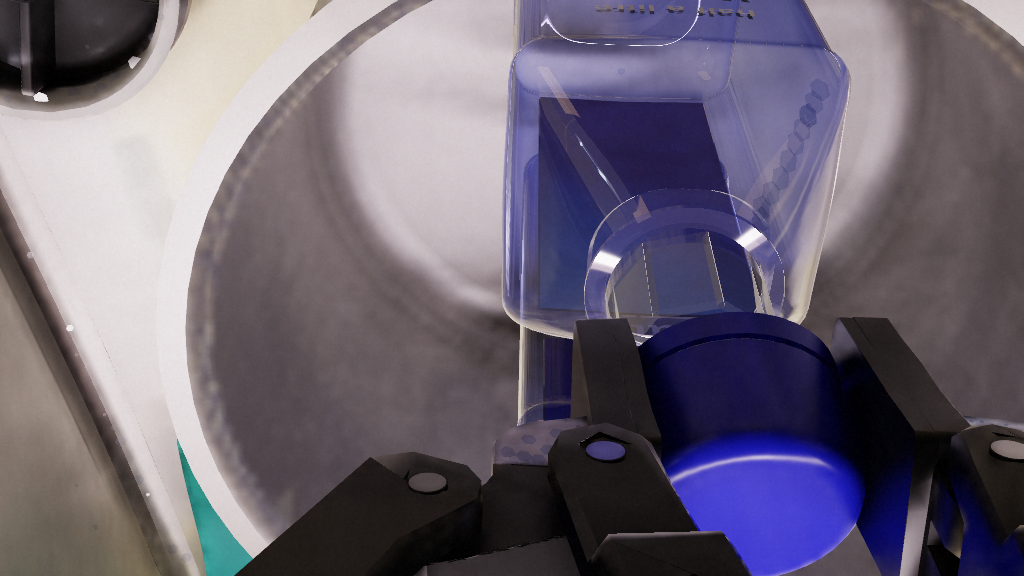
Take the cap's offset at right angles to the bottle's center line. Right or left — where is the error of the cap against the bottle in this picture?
Right
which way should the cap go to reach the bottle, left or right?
left
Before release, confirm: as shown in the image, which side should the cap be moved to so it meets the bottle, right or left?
Left
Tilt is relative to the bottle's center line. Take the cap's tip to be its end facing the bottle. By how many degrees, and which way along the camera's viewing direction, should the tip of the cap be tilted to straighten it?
10° away from the camera
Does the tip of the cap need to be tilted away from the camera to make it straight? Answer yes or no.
yes
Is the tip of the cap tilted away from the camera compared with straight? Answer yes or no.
no
